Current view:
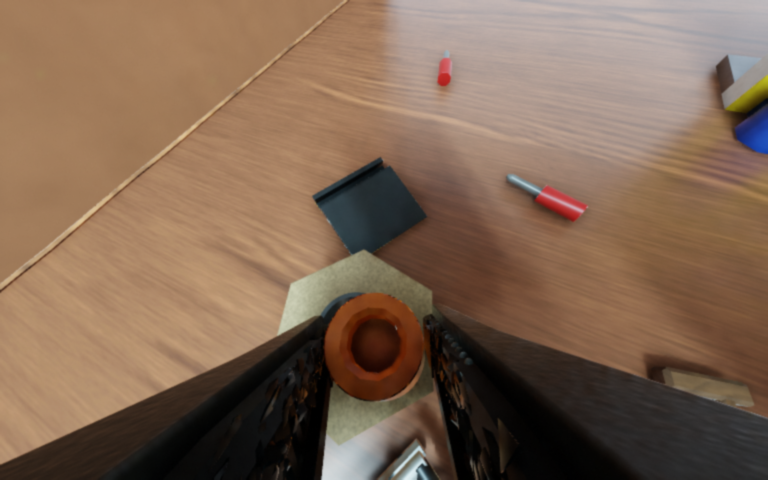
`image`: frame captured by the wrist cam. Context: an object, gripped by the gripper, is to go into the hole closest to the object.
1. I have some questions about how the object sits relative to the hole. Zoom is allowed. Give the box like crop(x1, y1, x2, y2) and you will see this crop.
crop(250, 210, 520, 480)
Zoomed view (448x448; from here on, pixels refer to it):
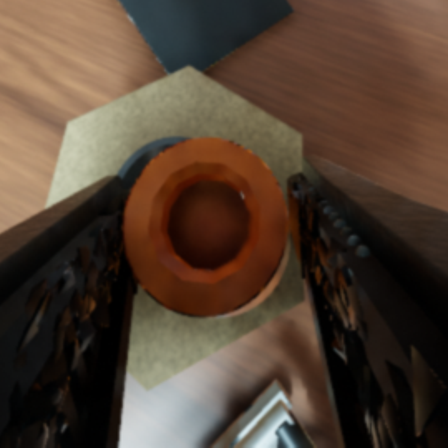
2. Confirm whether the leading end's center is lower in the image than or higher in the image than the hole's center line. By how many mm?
9.3 mm lower
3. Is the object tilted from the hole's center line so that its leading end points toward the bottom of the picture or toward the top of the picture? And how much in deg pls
1° down
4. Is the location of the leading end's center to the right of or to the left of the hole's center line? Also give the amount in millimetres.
15.0 mm right
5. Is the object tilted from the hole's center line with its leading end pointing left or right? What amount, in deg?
1° left
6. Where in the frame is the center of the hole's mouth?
(171,200)
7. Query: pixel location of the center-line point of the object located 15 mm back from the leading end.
(212,226)
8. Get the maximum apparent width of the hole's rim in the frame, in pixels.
123
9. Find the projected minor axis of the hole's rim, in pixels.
111
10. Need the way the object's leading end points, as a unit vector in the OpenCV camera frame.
[0.07, 0.48, 0.88]
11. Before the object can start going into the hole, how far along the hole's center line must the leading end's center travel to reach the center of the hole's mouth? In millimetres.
Hard to tell when looking along the axis: about 15 to 28 mm. A side view would settle it.
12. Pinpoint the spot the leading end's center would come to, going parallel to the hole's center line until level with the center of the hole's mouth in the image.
(226,237)
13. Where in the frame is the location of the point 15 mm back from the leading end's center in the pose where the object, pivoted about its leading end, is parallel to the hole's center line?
(211,227)
